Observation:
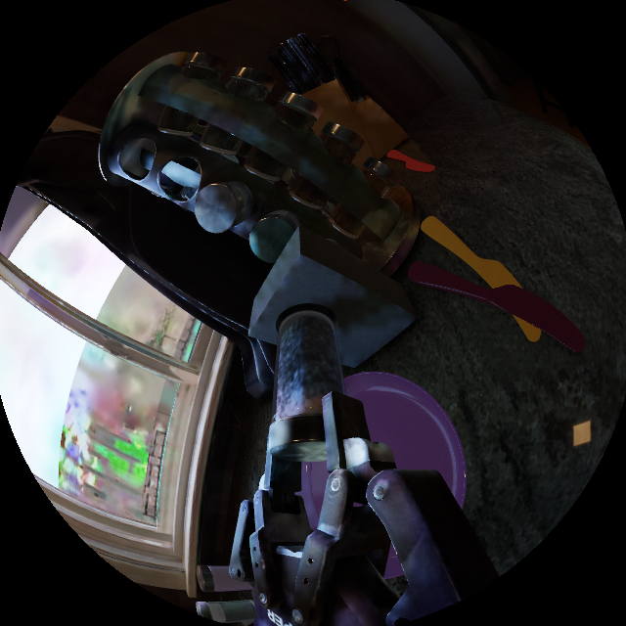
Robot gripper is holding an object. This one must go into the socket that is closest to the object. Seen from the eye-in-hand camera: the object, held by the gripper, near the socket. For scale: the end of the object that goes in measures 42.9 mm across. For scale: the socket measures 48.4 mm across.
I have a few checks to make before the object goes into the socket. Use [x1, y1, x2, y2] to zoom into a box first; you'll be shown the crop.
[160, 220, 430, 490]
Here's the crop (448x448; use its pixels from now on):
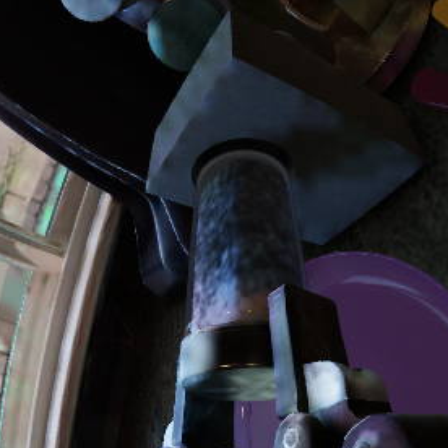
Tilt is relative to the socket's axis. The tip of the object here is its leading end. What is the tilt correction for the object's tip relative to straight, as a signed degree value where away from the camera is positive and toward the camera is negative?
-6°
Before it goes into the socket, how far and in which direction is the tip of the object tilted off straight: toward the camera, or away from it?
6° away from the camera
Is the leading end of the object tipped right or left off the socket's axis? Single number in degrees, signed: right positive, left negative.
+1
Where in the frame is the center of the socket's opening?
(243, 176)
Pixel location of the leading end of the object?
(243, 183)
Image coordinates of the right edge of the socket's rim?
(295, 173)
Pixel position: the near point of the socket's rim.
(241, 138)
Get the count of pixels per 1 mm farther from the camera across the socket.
1.4
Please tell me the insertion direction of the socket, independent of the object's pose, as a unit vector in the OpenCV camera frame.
[-0.07, -0.71, 0.70]
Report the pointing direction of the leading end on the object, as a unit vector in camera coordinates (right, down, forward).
[-0.05, -0.63, 0.77]
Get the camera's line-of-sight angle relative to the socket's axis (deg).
49°
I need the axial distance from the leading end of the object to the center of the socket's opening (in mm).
4.3 mm
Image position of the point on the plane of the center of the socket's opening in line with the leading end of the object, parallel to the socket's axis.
(242, 176)
